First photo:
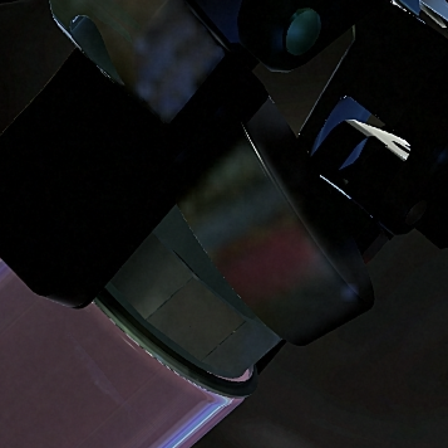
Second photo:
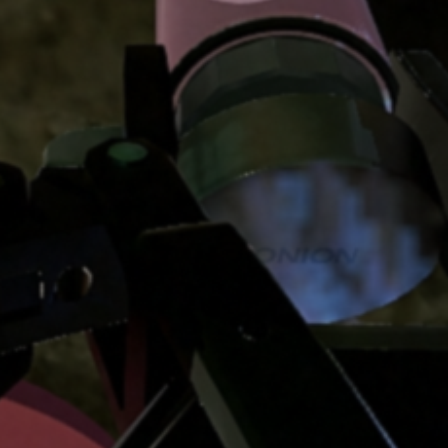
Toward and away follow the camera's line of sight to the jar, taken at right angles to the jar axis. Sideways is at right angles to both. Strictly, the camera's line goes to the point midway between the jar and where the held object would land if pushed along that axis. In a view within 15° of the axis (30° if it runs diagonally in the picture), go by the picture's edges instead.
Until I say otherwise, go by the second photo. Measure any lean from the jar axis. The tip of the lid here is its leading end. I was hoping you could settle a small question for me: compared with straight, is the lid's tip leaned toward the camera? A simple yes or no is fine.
Yes
